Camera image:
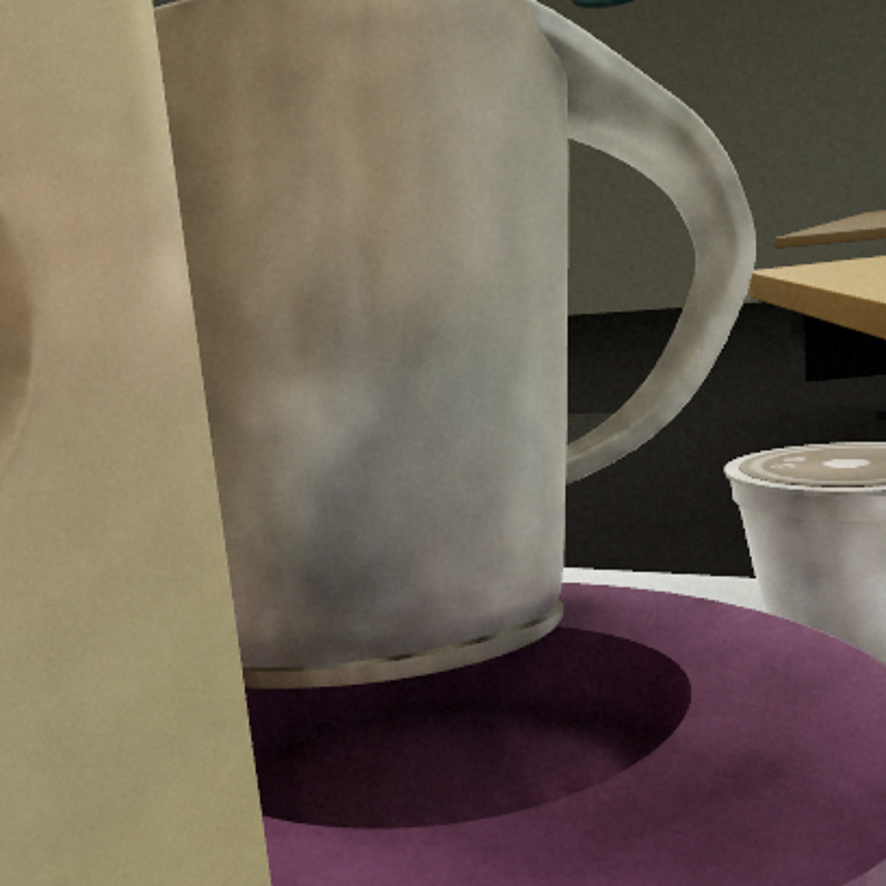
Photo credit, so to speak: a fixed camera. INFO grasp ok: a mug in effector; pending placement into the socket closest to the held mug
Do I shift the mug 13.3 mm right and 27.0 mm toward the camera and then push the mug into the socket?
Not yet. Swing the mug's top 5° toward the camera, pivoting on its lower end. Then make that move, and slide it straight in.

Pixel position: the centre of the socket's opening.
(434,706)

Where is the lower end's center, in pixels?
(349,628)

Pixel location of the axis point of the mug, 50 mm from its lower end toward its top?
(332,355)

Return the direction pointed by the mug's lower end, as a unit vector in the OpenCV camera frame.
[0.08, 0.99, 0.15]

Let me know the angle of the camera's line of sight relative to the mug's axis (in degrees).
77°

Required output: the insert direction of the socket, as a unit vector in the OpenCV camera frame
[0.12, 0.97, 0.23]

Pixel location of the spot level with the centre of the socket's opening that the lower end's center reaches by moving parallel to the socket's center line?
(352,657)

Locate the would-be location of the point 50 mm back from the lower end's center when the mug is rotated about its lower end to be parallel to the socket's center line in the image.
(322,358)

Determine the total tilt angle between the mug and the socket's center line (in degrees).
6°
